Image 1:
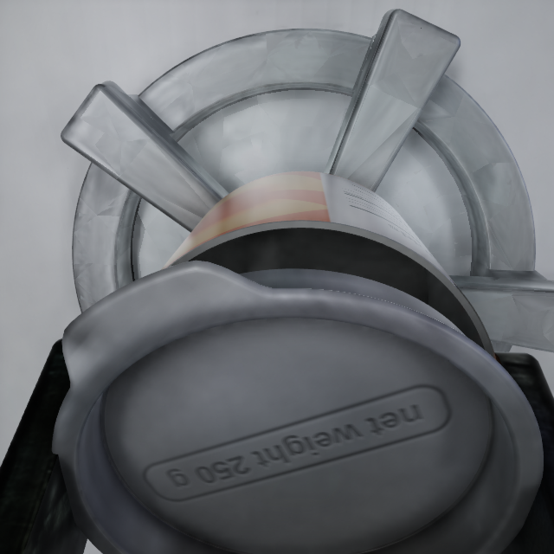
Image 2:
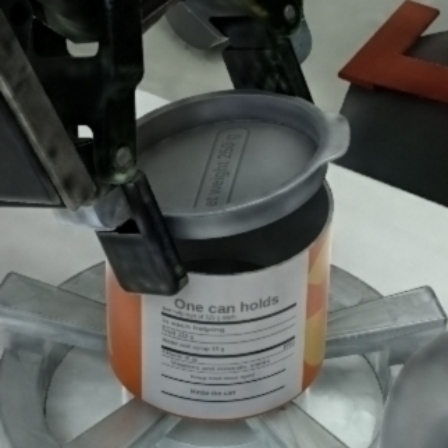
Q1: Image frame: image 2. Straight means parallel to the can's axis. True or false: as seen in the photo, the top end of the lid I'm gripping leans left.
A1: True
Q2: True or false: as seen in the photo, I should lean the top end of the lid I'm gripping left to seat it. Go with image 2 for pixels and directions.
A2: False
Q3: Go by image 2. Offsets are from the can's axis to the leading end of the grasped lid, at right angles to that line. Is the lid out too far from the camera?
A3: Yes
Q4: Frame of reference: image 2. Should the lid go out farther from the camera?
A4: No
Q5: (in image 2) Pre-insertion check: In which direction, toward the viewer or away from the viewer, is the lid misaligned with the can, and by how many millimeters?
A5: Away from the viewer, 0.9 mm
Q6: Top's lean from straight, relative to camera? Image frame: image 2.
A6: 7° away from the camera.
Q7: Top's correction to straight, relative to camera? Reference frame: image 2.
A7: 7° toward the camera.
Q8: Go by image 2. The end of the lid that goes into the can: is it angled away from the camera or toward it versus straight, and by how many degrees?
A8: Toward the camera, 7°
